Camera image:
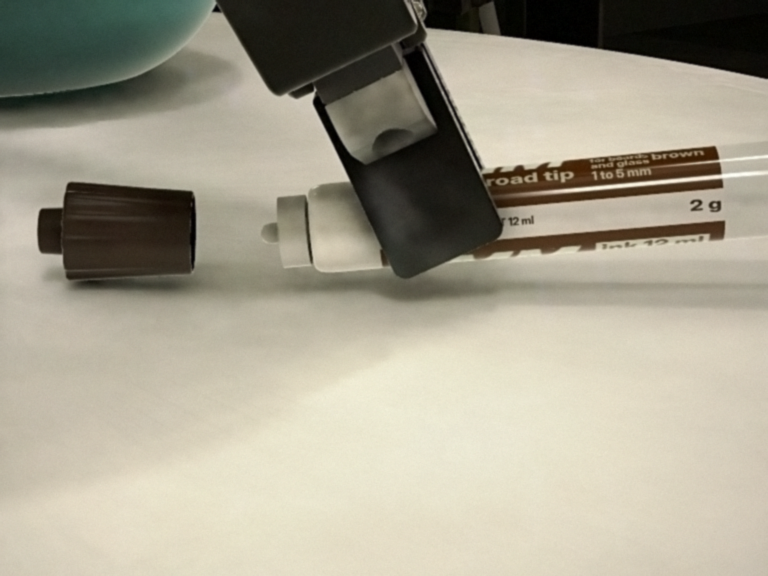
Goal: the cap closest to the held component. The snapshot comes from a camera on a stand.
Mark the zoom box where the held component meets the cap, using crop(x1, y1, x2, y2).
crop(180, 100, 440, 360)
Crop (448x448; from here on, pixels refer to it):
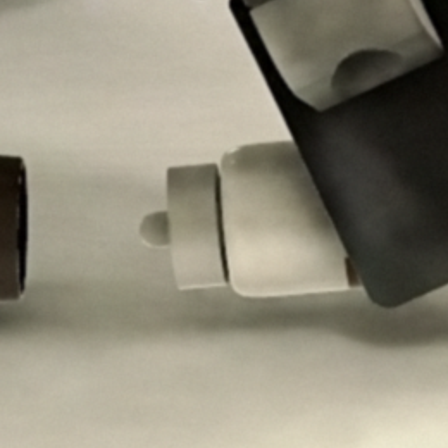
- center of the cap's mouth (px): [22, 229]
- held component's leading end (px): [138, 231]
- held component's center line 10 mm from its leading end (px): [229, 223]
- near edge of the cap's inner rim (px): [17, 229]
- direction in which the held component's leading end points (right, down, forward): [-1.00, 0.09, 0.04]
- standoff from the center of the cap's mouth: 12.7 mm
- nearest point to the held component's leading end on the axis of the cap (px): [138, 230]
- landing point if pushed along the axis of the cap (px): [22, 229]
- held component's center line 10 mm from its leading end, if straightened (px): [230, 232]
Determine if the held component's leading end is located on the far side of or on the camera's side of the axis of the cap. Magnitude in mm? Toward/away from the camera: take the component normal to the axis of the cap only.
Unclear from this view: somewhere between 7.0 mm to the camera's side and 5.0 mm to the far side. I'd look again from closer, or from another side.
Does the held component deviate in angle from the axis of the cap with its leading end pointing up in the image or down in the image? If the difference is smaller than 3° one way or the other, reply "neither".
down
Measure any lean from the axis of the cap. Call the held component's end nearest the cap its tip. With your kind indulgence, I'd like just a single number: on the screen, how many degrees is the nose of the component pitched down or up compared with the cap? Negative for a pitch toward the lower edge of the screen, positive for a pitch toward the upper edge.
-6°
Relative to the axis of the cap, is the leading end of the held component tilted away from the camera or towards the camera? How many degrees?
3° away
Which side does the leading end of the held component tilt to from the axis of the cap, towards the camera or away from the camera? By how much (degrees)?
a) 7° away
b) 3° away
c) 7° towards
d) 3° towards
b
